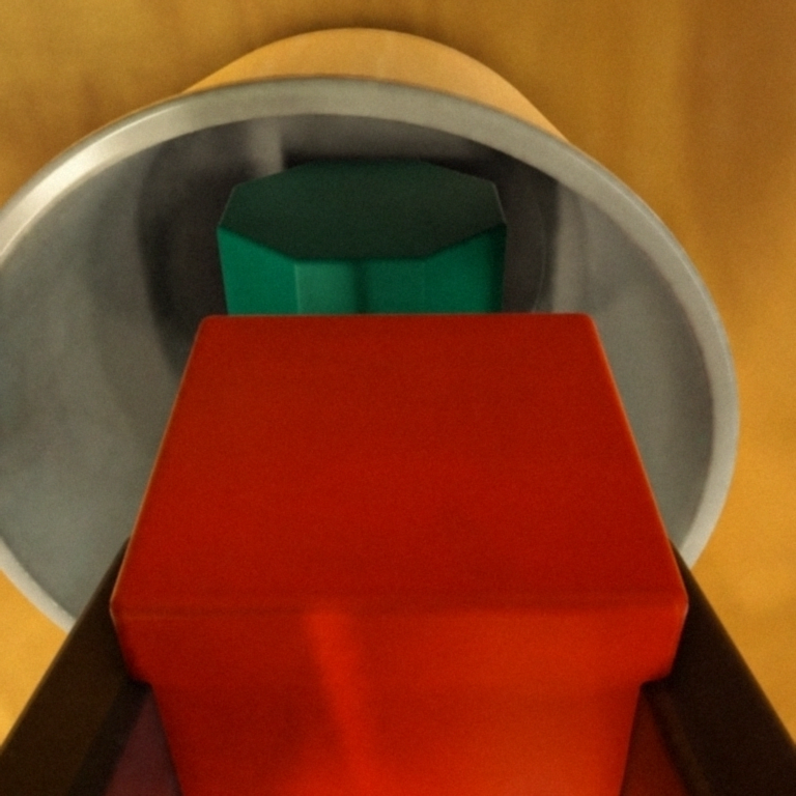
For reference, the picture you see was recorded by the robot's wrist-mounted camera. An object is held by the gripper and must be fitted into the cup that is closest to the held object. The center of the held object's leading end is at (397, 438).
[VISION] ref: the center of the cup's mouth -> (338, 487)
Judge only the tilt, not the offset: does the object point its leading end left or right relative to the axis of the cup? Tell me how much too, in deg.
1 degree left
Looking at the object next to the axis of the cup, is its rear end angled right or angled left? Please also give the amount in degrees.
1 degree right
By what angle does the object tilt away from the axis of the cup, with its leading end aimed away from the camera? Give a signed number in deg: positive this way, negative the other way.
0
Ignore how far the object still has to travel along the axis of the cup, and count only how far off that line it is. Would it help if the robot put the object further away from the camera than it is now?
Yes
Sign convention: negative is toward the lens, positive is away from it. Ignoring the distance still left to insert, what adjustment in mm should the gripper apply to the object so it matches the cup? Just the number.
12
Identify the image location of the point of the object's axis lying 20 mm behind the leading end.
(398, 595)
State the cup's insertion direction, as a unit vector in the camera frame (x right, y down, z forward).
[0.01, -0.55, 0.83]
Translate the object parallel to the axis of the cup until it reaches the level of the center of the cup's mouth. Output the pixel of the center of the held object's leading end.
(398, 397)
